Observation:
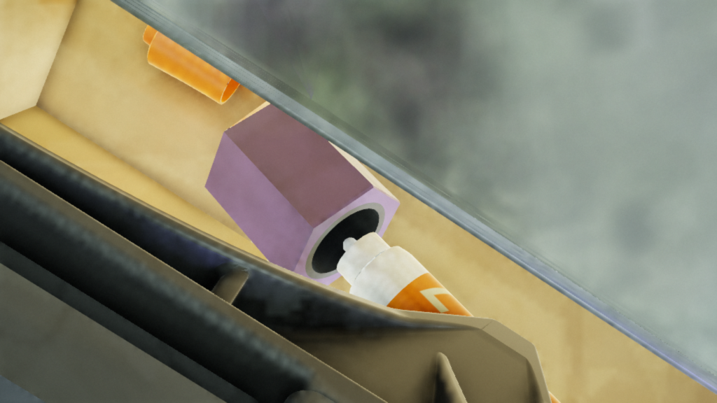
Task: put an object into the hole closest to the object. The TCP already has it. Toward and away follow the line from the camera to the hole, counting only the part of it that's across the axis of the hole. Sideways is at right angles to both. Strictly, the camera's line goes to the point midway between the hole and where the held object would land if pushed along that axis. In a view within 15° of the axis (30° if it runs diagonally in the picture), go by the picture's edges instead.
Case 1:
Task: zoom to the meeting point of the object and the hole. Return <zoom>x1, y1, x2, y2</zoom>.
<zoom>240, 120, 430, 310</zoom>
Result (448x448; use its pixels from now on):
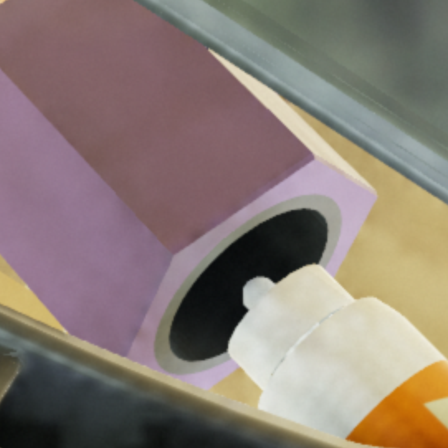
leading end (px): (248, 282)
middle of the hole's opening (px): (250, 286)
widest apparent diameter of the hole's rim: 204 px
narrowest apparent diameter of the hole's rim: 84 px
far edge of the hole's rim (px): (277, 315)
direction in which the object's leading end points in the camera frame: [-0.67, -0.66, 0.34]
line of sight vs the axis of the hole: 65°
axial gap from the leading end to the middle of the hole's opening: 2.0 mm
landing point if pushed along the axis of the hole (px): (236, 269)

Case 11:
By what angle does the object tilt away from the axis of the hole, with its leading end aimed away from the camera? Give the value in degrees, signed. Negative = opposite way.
-6

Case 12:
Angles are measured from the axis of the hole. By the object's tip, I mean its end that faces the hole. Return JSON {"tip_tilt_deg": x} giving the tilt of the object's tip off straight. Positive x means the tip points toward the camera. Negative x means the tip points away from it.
{"tip_tilt_deg": 6}

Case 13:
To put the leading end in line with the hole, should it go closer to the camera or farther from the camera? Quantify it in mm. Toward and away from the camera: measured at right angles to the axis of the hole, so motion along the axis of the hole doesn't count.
farther, 5.2 mm

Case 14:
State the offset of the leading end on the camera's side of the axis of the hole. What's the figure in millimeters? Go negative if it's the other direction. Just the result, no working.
5.2

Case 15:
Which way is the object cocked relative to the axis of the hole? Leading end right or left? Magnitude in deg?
left, 1°
